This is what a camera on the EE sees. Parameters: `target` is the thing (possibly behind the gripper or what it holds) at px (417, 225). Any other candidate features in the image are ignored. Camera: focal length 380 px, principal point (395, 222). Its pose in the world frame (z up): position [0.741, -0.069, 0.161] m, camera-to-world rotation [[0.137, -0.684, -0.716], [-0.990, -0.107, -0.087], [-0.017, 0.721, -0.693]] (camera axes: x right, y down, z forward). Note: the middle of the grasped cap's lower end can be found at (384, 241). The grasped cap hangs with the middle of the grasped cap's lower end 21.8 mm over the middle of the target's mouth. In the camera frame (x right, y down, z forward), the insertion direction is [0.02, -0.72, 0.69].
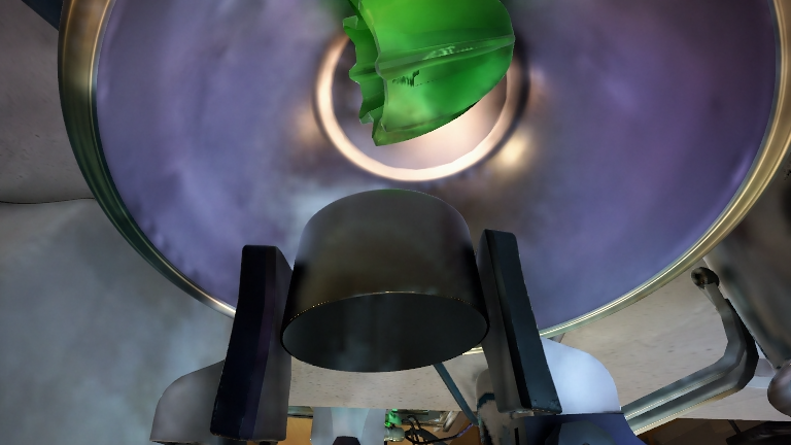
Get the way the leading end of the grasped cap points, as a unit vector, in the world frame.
[0.08, 0.09, -0.99]
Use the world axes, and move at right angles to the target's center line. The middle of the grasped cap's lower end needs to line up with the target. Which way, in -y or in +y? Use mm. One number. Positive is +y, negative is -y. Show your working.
Move right ≈ 9.2 mm, along [0.15, -0.99, 0.00]
Move away from the camera ≈ 17.5 mm, along [-0.99, -0.15, 0.00]
y: 9.2 × -0.99 + 17.5 × -0.15 = -11.7 mm
Answer: -11.7
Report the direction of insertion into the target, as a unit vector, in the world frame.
[0.00, 0.00, -1.00]
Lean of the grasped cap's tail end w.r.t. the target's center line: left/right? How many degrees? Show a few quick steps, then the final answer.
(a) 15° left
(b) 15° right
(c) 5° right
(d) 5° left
Leading end at (384, 241)
20 mm back along its center line: (388, 315)
If it were straight, that would be at (381, 311)
The difference has a component of 7.3 px right
At about 4.61 px/mm, that's 7.3 / 4.61 = 1.6 mm
Its tail end leans asin(1.6 / 20) = 5° that way, so its leading end points left
Answer: c
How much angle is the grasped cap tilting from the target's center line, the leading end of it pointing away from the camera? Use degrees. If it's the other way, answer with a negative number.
-5
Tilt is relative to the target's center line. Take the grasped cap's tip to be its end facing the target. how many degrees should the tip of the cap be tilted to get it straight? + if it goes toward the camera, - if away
-5°
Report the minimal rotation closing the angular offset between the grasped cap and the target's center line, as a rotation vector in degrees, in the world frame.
[-5, 5, 0]
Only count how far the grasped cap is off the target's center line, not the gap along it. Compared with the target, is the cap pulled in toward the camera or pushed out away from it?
Pulled in
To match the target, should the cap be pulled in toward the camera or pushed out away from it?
Pushed out
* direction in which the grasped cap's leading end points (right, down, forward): [-0.06, -0.78, 0.62]
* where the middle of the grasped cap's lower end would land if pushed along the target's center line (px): (387, 184)
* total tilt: 7°
